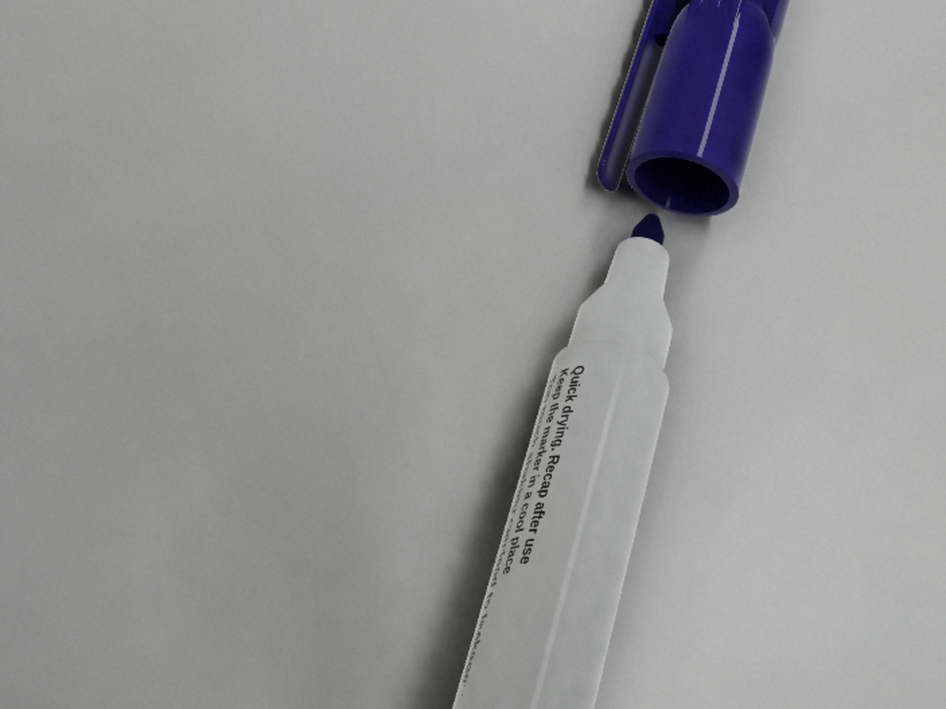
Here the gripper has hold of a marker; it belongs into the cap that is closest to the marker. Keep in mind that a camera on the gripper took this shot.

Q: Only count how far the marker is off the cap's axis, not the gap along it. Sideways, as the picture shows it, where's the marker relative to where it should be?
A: Too far left
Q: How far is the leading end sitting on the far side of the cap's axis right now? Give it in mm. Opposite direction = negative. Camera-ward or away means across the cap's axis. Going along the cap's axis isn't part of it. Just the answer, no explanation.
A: 2.5
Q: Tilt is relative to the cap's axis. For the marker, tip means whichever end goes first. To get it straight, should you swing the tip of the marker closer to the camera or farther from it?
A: closer
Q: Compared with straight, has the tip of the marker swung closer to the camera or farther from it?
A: farther
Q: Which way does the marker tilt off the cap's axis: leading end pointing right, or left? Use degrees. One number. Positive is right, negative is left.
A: -1
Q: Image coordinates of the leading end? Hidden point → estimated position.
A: (653, 216)
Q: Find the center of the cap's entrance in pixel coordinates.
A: (681, 186)
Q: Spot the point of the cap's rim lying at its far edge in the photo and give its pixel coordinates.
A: (674, 209)
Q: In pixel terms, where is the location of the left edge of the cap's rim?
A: (634, 172)
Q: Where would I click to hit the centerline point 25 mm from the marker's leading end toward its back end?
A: (615, 357)
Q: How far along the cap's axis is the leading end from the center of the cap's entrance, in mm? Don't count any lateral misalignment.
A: 4.1 mm
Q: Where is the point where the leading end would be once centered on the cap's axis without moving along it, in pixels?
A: (674, 212)
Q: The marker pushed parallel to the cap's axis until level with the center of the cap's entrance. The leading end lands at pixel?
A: (660, 190)
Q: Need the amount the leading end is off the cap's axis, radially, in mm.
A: 3.6
